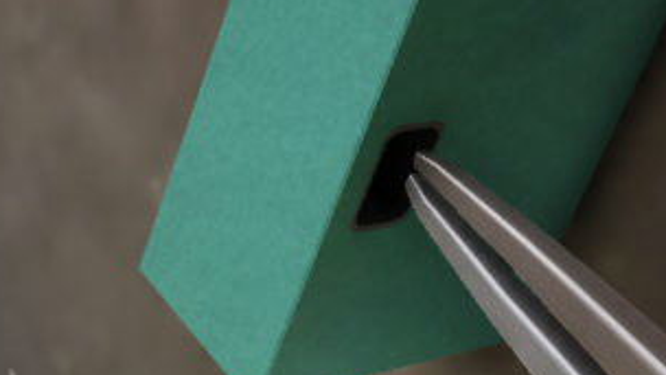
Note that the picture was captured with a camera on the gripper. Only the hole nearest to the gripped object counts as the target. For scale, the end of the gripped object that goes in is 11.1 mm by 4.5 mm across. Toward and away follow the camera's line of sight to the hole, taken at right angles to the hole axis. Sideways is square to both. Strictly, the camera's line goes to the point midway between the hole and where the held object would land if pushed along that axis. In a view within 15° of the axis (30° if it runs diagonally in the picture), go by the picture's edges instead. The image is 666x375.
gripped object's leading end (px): [417, 169]
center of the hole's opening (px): [397, 177]
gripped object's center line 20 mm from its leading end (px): [501, 257]
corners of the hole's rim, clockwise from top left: [390, 132], [443, 125], [403, 219], [352, 228]
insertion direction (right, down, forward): [-0.63, -0.62, 0.46]
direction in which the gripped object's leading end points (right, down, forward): [-0.56, -0.54, 0.62]
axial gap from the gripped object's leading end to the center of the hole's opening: 0.005 m
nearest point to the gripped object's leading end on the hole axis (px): [418, 199]
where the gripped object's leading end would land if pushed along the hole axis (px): [395, 146]
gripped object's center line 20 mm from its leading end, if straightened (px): [514, 270]
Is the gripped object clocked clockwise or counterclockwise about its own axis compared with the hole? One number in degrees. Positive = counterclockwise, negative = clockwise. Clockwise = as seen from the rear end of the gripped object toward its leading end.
-2
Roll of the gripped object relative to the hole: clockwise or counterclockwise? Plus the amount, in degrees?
2° clockwise
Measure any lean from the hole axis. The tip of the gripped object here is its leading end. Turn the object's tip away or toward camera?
toward
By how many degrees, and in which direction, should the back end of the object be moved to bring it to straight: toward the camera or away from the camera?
11°, away from the camera
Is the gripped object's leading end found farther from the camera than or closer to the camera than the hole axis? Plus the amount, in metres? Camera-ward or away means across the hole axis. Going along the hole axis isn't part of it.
0.005 m closer
